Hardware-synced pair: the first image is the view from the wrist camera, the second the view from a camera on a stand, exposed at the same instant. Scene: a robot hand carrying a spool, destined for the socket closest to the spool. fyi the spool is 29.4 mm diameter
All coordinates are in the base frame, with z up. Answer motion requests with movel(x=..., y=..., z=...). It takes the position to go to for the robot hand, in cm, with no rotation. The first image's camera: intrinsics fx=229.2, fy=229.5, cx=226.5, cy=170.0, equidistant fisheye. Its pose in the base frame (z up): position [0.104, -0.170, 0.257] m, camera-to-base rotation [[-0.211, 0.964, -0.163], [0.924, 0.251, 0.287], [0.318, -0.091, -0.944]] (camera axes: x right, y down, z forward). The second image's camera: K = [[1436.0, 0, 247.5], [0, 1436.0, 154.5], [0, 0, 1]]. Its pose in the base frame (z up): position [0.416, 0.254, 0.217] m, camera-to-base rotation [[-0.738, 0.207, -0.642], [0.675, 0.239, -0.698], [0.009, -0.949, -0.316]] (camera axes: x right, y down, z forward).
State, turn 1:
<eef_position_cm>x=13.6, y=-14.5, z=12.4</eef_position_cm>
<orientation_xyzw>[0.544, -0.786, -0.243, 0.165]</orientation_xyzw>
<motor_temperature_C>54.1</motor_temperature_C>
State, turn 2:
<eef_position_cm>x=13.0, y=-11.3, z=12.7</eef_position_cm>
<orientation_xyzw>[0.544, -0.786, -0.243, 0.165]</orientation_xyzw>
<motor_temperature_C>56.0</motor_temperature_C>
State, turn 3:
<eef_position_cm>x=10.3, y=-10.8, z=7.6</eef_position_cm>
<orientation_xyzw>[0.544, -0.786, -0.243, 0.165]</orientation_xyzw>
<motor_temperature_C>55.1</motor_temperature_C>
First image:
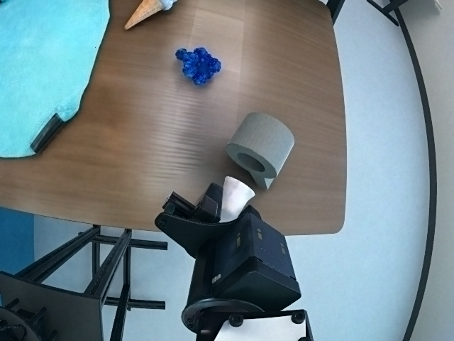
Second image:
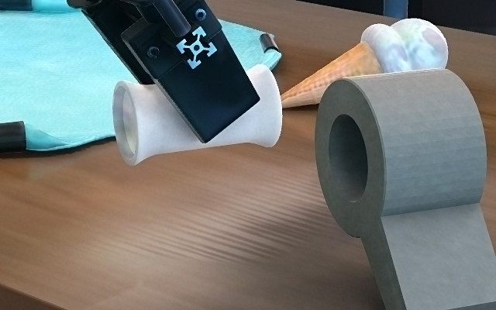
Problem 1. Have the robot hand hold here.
movel(x=10.3, y=-10.8, z=7.6)

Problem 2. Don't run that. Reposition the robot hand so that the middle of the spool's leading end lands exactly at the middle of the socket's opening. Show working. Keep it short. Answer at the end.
Now at x=10.3, y=-10.8, z=7.6
Move by x=-2.8, y=1.4, z=-2.2
x: 10.3 - 2.8 = 7.5
y: -10.8 + 1.4 = -9.4
z: 7.6 - 2.2 = 5.4
So: movel(x=7.5, y=-9.4, z=5.4)

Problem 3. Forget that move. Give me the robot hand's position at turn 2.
x=13.0, y=-11.3, z=12.7
